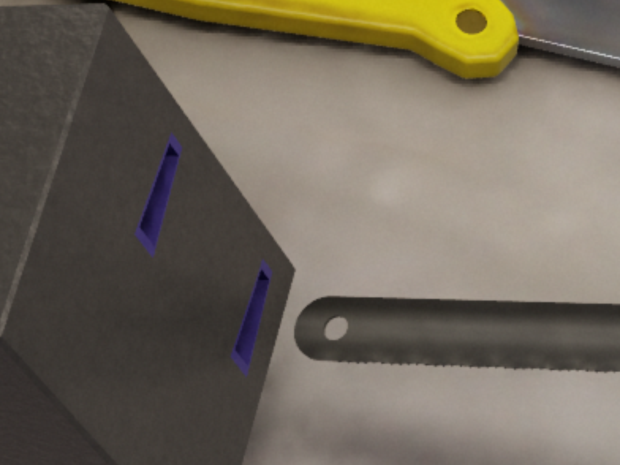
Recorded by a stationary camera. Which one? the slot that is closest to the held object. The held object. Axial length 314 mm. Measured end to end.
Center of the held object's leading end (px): [295, 327]
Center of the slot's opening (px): [254, 317]
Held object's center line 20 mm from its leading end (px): [417, 331]
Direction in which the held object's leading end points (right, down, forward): [-0.92, -0.02, 0.40]
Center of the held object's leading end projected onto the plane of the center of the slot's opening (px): [275, 326]
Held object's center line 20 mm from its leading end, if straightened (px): [417, 330]
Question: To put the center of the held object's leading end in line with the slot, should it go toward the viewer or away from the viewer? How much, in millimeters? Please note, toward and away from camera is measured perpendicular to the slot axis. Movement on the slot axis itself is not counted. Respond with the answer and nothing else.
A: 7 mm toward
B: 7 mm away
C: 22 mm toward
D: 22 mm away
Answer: A
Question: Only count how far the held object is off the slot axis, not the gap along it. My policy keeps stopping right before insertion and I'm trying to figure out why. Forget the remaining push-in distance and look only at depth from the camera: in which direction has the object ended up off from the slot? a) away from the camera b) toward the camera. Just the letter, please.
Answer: a
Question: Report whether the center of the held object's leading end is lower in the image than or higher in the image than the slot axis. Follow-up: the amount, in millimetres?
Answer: Lower, 1 mm
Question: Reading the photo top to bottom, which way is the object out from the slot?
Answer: Toward the bottom
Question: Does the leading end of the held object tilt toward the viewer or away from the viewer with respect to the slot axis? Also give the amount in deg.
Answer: 0 degrees
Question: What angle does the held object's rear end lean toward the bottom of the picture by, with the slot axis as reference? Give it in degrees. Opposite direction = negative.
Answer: 0
